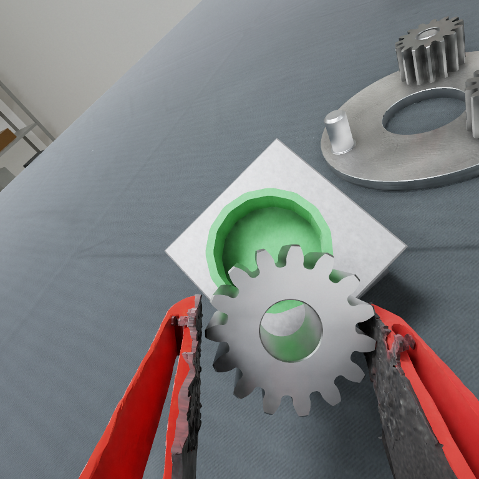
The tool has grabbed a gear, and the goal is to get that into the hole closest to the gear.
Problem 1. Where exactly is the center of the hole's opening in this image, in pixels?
(267, 248)
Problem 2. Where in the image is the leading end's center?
(281, 312)
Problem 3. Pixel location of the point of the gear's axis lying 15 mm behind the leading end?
(286, 321)
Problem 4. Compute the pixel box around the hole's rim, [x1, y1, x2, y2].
[213, 196, 323, 304]
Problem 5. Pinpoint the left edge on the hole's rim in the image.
(213, 250)
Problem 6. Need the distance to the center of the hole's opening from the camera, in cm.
13.9 cm
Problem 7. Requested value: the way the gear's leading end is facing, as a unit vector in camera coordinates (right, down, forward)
[0.03, 0.03, 1.00]
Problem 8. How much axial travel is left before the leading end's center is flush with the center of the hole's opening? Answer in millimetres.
Hard to tell from nearly end-on: about 17 to 32 mm. A side view would help.
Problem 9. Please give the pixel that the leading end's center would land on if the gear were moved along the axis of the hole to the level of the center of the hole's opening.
(285, 312)
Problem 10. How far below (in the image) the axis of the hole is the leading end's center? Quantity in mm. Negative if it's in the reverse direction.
25.0
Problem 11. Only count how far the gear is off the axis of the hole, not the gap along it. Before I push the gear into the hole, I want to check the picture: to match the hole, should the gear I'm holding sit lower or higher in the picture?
higher
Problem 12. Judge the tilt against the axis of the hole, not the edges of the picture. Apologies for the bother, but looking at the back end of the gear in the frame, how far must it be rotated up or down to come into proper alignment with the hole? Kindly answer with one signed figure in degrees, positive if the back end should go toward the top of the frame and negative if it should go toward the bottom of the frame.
+10°
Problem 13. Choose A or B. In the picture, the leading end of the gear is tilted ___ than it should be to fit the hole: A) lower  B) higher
B
